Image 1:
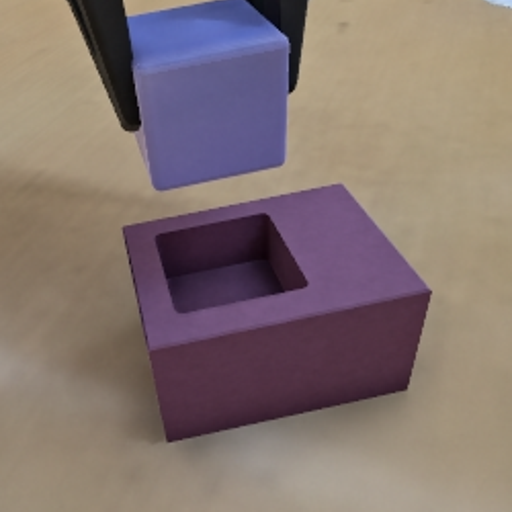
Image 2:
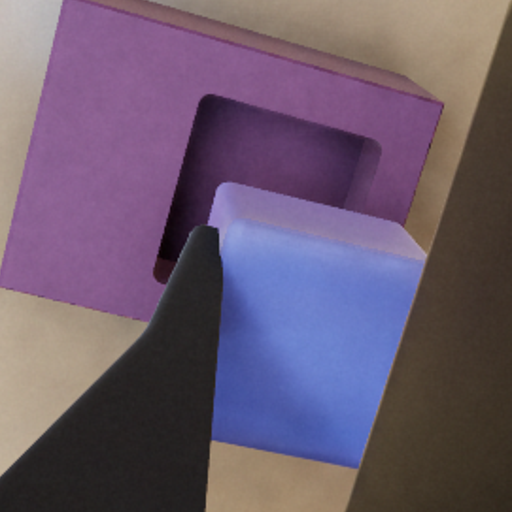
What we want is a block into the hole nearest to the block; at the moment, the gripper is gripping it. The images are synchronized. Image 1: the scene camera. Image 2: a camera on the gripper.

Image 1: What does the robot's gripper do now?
Move the block 3.1 mm to the right and 5.2 mm toward the viewer. Then slide it straight in.
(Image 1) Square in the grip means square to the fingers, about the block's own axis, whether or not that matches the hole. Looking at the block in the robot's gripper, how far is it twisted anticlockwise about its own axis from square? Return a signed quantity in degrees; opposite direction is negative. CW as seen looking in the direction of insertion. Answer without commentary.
0
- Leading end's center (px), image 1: (204, 149)
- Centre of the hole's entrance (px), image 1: (225, 258)
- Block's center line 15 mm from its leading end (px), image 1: (199, 83)
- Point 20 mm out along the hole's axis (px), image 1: (221, 188)
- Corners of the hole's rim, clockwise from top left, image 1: (153, 234), (267, 212), (310, 286), (175, 315)
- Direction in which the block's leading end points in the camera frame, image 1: [0.11, 0.71, 0.69]
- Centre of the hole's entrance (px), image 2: (266, 212)
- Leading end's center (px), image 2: (286, 295)
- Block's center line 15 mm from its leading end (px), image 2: (298, 326)
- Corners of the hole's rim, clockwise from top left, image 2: (201, 91), (385, 142), (327, 324), (150, 281)
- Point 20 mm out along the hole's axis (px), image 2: (279, 243)
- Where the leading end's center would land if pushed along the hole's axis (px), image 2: (269, 246)
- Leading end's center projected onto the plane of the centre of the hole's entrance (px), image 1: (212, 247)
